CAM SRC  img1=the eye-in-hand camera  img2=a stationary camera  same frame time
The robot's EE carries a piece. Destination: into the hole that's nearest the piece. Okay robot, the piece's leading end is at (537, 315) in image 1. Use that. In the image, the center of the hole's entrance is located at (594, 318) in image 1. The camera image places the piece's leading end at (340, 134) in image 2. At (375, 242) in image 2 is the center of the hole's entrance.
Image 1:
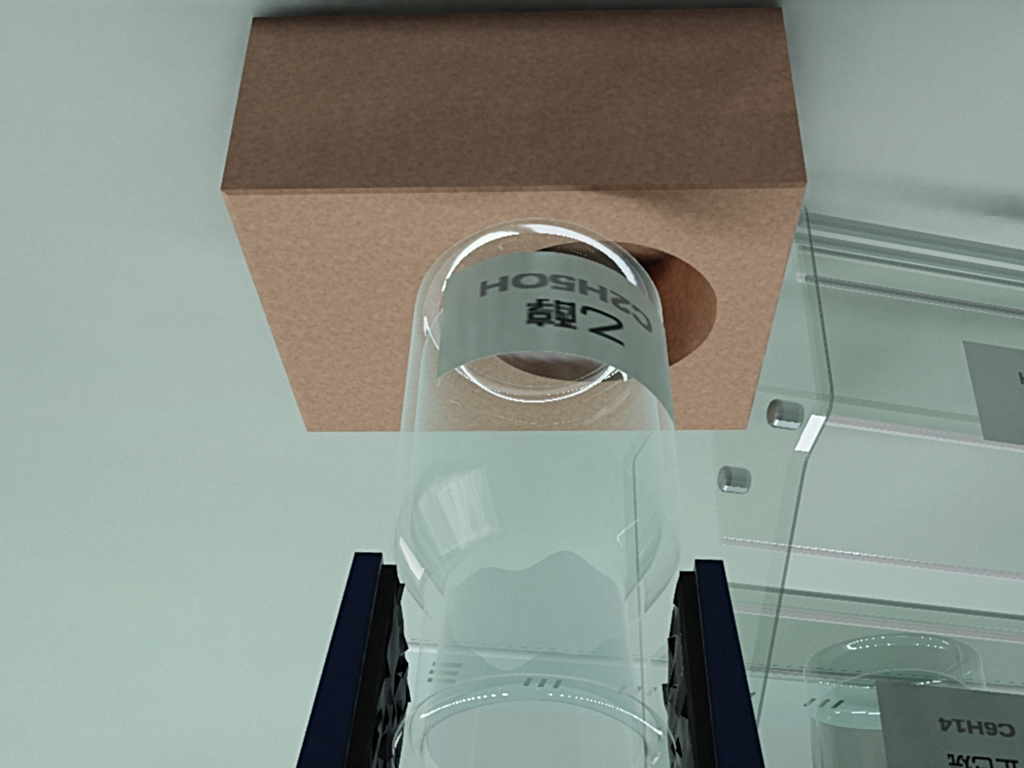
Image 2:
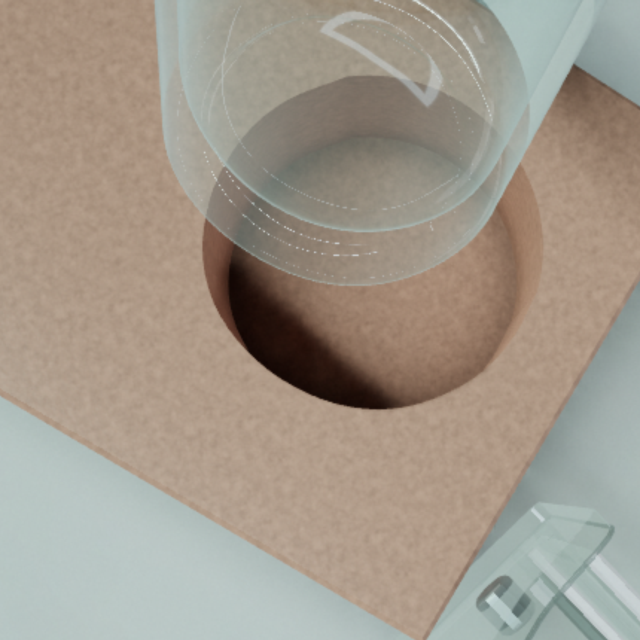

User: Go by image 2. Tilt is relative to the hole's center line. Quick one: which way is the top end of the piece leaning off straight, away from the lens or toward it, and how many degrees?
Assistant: Away from the lens, 12.3°
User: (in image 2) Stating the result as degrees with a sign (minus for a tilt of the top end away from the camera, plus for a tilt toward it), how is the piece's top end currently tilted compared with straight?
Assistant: -12.3°
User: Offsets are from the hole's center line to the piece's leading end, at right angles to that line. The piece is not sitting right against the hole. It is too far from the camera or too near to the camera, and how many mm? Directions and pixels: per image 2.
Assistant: Too far from the camera, by 13.0 mm.
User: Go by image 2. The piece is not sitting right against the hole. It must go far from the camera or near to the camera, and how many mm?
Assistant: Near to the camera, by 13.0 mm.
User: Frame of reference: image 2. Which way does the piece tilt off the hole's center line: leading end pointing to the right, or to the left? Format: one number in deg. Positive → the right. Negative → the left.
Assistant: -8.2
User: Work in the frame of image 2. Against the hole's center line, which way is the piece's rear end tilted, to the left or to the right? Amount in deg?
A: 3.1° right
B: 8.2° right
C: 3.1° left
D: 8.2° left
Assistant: B
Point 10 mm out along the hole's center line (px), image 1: (595, 363)
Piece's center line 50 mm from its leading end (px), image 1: (534, 531)
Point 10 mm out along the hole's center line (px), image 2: (376, 224)
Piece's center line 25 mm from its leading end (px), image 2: (367, 13)
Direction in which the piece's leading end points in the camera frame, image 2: [-0.25, 0.26, 0.93]
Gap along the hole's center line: 5.3 mm
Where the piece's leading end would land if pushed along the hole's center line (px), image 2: (341, 147)
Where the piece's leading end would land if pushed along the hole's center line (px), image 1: (537, 290)
